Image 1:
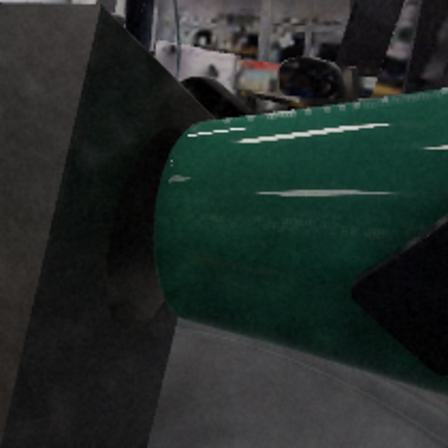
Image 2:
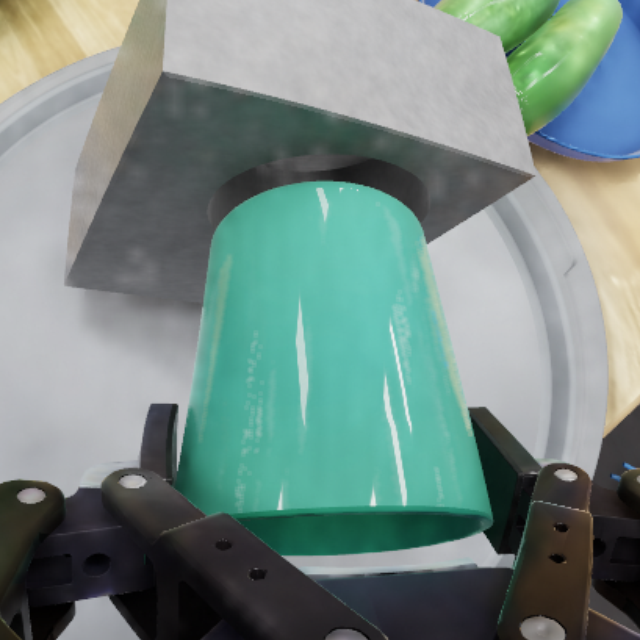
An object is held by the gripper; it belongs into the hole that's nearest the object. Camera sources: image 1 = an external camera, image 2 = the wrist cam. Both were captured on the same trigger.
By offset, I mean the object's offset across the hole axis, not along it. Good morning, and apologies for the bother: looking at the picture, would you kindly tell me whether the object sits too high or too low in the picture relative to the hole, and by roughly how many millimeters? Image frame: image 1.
Too high, by 6.2 mm
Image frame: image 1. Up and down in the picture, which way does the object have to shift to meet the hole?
Down
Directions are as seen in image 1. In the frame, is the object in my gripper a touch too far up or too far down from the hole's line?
up
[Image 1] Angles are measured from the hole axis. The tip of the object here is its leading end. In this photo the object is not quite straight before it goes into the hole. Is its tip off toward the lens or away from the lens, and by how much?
Away from the lens, 4.1°
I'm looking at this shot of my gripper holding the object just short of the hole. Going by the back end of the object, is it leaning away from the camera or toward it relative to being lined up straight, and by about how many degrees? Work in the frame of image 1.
Toward the camera, 4.1°
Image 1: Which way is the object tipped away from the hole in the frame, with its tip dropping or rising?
dropping
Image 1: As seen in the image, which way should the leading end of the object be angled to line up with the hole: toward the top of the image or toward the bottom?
top
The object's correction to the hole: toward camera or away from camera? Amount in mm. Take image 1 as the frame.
Away from camera, 4.2 mm.
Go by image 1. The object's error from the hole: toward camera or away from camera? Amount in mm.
Toward camera, 4.2 mm.
